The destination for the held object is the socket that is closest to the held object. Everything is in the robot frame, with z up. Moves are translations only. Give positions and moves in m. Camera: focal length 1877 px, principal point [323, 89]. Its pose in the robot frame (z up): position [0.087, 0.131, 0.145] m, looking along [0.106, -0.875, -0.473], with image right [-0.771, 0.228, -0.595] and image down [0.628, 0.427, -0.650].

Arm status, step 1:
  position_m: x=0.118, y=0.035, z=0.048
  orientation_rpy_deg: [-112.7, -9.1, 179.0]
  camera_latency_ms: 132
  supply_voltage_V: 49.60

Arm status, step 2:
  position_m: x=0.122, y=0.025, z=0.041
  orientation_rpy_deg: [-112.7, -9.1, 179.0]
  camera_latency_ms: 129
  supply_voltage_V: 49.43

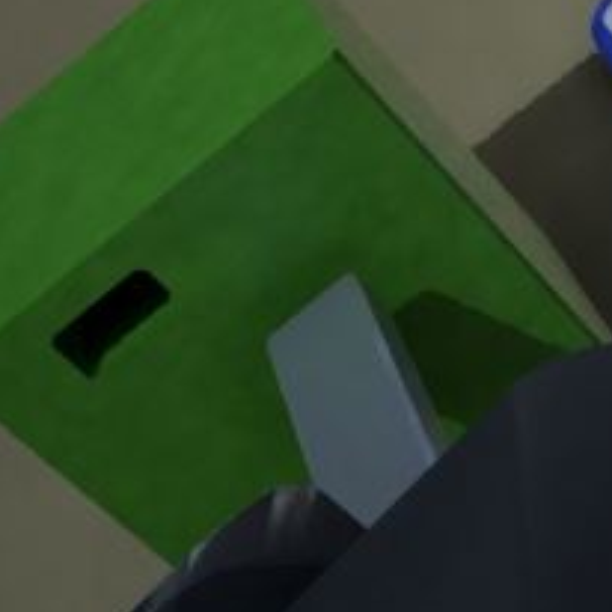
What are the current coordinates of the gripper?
x=0.122, y=0.025, z=0.041
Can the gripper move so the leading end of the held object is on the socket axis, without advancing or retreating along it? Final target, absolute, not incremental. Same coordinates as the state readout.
x=0.138, y=0.025, z=0.053
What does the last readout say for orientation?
[-112.7, -9.1, 179.0]
